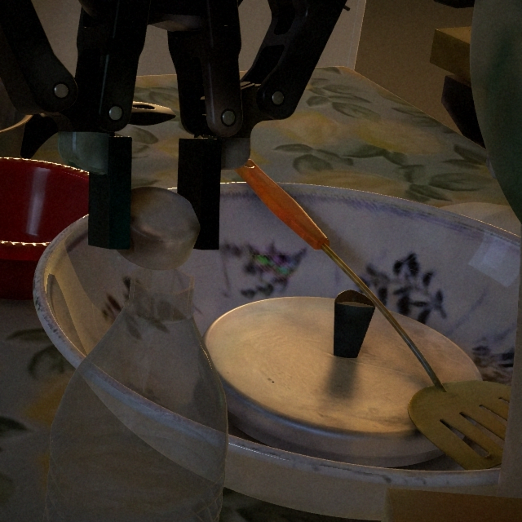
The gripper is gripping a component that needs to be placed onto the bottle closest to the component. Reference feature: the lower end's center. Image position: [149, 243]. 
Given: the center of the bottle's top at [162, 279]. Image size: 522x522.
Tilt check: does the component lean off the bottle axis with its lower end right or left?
Left
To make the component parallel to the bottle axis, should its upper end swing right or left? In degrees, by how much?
9.8 degrees left
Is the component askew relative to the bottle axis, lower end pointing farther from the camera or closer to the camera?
Farther
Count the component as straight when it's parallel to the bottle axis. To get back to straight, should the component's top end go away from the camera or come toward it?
Away
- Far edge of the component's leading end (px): [155, 216]
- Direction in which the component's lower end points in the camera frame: [-0.30, 0.72, 0.63]
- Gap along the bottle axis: 13.8 mm
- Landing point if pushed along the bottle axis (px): [145, 279]
